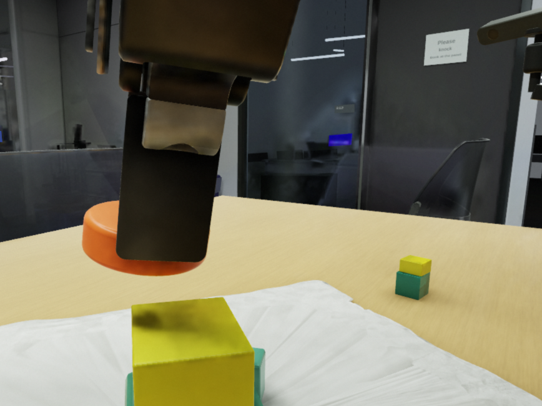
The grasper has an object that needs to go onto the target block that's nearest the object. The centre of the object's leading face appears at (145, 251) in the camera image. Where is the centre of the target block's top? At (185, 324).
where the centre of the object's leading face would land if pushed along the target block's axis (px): (147, 306)
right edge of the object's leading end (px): (205, 256)
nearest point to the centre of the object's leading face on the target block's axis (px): (184, 264)
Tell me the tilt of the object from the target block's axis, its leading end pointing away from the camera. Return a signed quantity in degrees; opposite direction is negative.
6
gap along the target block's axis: 17.4 mm
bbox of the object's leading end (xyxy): [82, 230, 204, 278]
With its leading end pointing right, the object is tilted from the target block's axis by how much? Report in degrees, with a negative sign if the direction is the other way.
-8
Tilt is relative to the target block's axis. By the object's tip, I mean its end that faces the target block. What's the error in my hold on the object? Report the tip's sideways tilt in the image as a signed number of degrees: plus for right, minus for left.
-8°
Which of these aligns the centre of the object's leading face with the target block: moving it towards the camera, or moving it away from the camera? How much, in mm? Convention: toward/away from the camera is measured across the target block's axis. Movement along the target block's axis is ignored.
towards, 14.0 mm
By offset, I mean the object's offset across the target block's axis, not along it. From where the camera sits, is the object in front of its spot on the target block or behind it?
behind
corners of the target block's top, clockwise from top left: (130, 304), (224, 295), (256, 350), (131, 365)
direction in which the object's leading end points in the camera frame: [-0.16, 0.95, 0.27]
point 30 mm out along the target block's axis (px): (183, 218)
